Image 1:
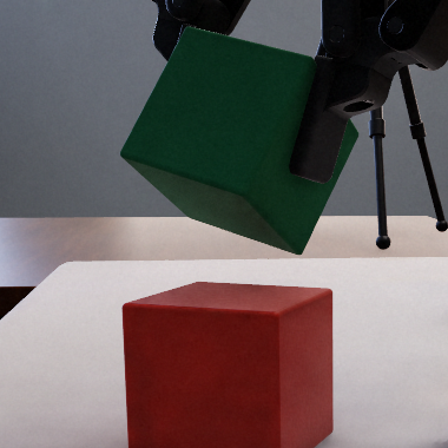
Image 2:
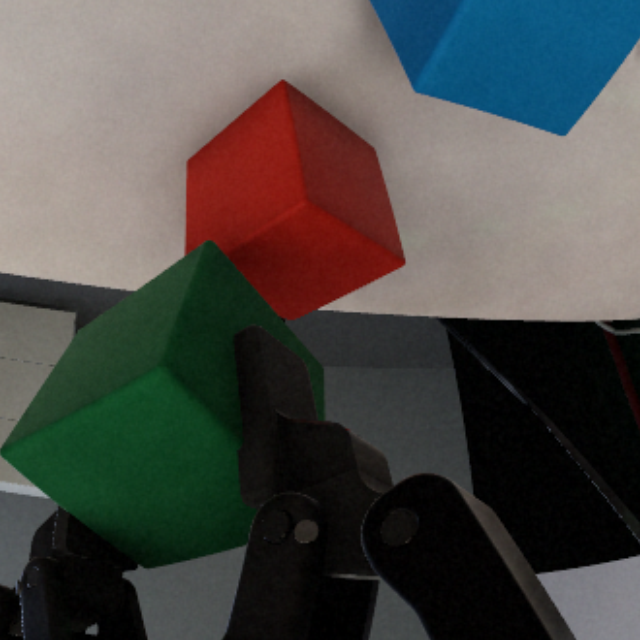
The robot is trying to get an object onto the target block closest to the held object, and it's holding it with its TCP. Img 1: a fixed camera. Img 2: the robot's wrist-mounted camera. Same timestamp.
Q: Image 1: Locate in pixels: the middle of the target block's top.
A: (232, 294)

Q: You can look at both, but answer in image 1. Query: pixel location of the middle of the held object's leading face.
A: (212, 208)

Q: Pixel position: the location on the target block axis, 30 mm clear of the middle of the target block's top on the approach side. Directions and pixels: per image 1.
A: (230, 197)

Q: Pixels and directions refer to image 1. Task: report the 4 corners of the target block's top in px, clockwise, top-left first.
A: (119, 303), (196, 280), (334, 287), (277, 312)

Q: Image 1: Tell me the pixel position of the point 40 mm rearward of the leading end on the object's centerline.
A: (264, 105)

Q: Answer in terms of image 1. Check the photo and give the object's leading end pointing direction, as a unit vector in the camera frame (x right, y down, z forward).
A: [-0.41, 0.90, -0.18]

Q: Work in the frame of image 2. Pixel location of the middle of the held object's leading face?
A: (198, 350)

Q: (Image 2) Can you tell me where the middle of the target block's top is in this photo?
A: (297, 274)

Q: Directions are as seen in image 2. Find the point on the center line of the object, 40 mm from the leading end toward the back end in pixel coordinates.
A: (163, 461)

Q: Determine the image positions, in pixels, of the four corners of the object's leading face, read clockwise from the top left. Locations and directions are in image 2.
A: (77, 329), (211, 235), (326, 367), (187, 436)

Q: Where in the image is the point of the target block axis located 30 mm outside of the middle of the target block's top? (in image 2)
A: (306, 369)

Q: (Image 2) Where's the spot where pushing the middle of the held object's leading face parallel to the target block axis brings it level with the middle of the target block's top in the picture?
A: (199, 272)

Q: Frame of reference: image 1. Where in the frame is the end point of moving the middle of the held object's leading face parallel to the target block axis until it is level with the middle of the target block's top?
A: (214, 281)

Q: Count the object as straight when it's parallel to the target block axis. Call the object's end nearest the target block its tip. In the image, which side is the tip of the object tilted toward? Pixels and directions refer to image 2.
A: Right

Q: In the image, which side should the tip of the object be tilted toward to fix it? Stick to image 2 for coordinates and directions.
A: Left

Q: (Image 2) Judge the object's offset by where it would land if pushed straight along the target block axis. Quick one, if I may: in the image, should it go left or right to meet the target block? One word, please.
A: right

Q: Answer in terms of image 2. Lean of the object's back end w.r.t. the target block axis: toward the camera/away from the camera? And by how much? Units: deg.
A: toward, 31.6°

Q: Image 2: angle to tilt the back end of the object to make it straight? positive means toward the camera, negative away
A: -31.6°

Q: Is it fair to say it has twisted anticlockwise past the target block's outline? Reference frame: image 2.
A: No

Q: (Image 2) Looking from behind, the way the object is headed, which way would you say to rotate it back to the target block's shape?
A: Counterclockwise.

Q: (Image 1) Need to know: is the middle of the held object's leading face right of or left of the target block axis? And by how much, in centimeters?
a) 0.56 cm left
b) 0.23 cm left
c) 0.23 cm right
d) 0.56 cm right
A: a

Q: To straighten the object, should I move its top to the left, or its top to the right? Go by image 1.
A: Top to the left

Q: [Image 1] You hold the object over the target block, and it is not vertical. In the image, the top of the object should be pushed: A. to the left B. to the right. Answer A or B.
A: A
